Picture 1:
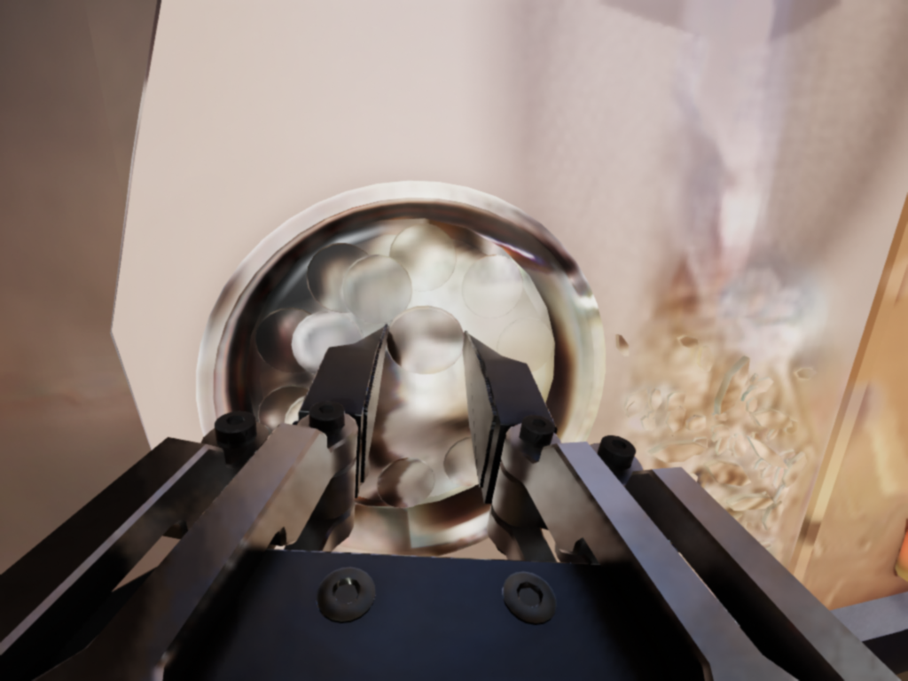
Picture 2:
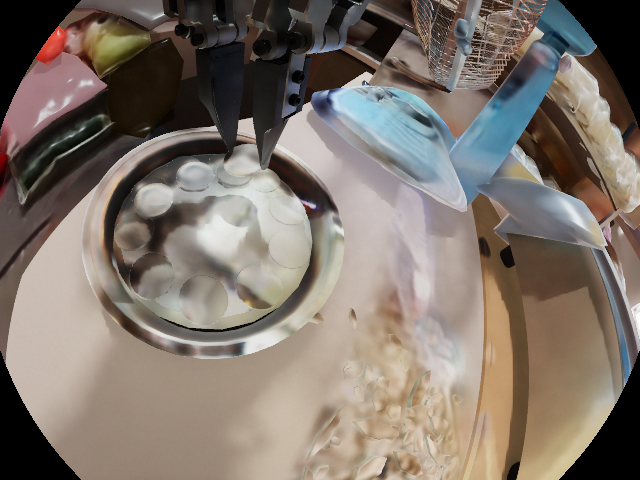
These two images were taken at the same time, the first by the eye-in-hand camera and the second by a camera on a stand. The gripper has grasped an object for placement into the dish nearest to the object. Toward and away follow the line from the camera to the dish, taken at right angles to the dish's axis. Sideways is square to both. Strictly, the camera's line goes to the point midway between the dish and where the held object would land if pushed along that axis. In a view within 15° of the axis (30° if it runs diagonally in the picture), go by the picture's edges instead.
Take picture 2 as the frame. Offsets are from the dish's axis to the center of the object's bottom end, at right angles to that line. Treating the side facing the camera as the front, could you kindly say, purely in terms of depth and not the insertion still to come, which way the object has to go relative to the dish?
Toward the front
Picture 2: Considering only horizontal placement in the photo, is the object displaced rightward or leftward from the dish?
It's displaced rightward.
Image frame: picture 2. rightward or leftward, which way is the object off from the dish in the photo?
rightward
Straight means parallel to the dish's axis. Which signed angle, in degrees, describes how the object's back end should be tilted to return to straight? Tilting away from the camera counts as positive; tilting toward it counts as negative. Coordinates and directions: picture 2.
+6°
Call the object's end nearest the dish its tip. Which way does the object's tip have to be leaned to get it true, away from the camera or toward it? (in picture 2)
Toward
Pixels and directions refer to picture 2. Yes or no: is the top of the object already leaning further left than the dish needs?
yes
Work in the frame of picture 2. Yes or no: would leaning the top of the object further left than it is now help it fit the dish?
no
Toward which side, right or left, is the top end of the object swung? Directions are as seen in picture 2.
left
